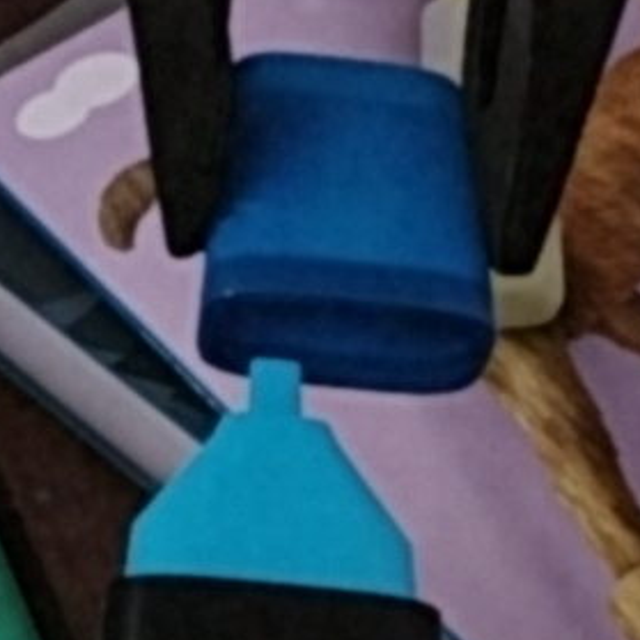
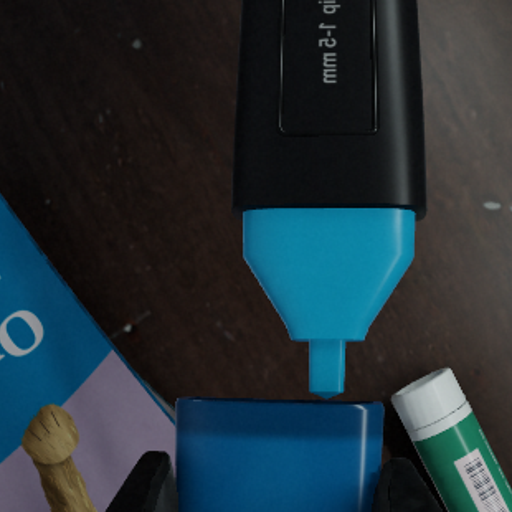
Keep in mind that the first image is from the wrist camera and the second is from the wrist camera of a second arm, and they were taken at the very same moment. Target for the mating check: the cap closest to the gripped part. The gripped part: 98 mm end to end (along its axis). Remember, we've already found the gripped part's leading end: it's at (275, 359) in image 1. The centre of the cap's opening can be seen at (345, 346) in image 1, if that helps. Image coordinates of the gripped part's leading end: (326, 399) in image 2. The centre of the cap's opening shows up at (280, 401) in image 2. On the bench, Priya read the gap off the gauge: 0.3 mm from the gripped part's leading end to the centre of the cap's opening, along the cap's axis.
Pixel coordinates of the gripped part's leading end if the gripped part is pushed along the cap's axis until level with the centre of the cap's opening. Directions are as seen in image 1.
(275, 356)

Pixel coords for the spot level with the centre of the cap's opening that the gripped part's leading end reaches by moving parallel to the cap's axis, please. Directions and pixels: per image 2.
(326, 401)

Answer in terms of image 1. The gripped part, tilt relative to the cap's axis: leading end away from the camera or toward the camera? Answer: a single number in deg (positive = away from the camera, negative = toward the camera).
-1

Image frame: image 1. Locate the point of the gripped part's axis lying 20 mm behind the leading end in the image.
(270, 557)

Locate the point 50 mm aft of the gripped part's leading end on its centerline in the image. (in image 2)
(329, 53)

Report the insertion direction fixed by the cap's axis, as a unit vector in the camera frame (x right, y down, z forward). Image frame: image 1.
[0.04, -0.81, 0.58]

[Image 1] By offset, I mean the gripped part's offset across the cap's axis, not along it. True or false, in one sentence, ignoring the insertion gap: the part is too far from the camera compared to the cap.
True, it is too far from the camera.

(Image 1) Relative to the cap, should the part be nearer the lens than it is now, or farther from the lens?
Nearer

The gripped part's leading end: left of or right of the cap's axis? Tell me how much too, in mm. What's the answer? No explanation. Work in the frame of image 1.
left, 6.3 mm

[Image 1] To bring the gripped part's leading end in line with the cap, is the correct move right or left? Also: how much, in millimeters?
right, 6.3 mm

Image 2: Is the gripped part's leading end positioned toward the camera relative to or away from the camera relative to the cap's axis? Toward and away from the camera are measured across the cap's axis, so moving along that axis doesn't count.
away

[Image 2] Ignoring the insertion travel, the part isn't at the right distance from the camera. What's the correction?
Bring it closer to the camera.

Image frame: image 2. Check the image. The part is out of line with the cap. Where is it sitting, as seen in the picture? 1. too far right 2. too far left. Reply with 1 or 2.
1

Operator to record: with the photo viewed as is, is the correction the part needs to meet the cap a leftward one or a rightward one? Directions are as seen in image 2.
Leftward
